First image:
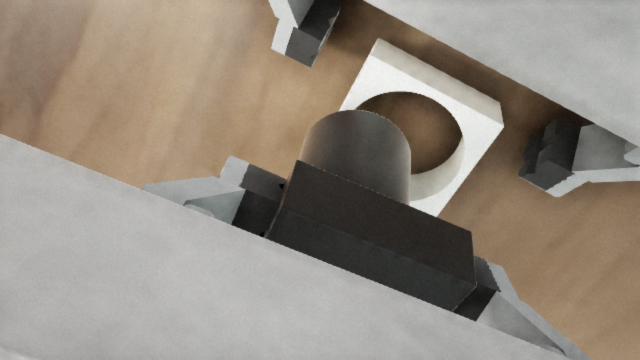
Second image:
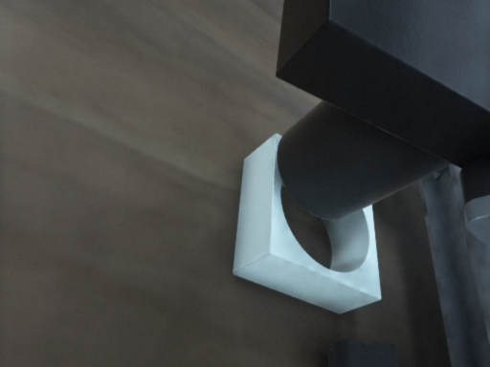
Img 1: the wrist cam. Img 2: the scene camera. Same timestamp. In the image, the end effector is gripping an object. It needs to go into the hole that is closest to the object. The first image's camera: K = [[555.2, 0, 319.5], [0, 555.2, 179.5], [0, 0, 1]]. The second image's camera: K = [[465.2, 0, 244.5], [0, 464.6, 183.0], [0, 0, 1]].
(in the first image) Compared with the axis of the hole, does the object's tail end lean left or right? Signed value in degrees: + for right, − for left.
5
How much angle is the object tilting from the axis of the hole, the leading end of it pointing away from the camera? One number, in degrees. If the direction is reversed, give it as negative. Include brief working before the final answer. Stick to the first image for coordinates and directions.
If it were straight, the object would be seen about 29° from end-on
It's seen about 36° from end-on
Its tail end leans 36 - 29 = 7° farther from the camera, so its leading end points closer to the camera
Answer: -7
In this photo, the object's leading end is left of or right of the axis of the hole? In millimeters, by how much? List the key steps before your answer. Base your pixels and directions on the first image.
Leading end at (356, 155), hole at (400, 149)
Gap along the axis ≈ 4.5 mm
Pushed straight in, it lands at (358, 149)
Its miss has a component of 41.3 px left
Scale that way ≈ 2.99 px/mm
Offset = 41.3 / 2.99 = 13.8 mm
Answer: Left, 13.8 mm
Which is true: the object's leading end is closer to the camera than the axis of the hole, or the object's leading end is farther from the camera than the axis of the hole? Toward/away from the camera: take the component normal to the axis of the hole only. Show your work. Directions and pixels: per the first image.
The first image: leading end at (356, 155), hole at (400, 149)
The second image: leading end at (320, 170), hole at (327, 214)
Let g be the gap along the axis, d the offset away from the first image's camera, and s the offset to the right in the first image
s ≈ -13.8 mm
In the first image it looks 4.6 mm out along the axis: 0.46 g + 0.89 d + 0.07 s = 4.6
In the second image it looks 5.3 mm out along the axis: 0.8 g - 0.54 d - 0.27 s = 5.3
Solving: g = 4.6 mm, d = 3.9 mm
Answer: Farther
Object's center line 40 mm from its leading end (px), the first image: (342, 240)
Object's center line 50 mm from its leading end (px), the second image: (438, 92)
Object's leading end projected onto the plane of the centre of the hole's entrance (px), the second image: (311, 176)
